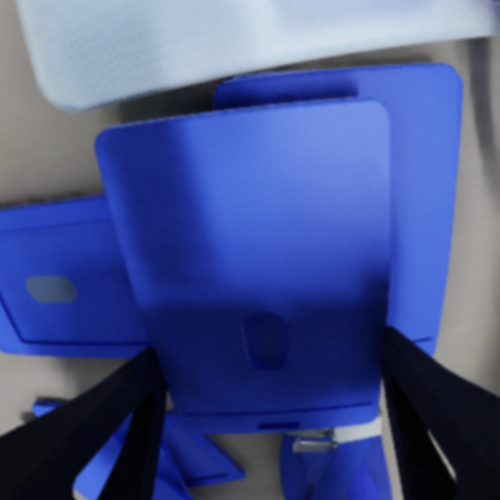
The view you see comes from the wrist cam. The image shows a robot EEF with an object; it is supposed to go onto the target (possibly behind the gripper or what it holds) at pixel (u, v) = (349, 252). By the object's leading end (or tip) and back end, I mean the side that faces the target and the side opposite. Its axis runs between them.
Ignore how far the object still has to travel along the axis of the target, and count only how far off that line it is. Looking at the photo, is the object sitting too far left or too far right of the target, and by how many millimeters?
Too far left, 27.4 mm
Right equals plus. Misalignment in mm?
-27.4 mm
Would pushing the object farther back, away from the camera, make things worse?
Yes
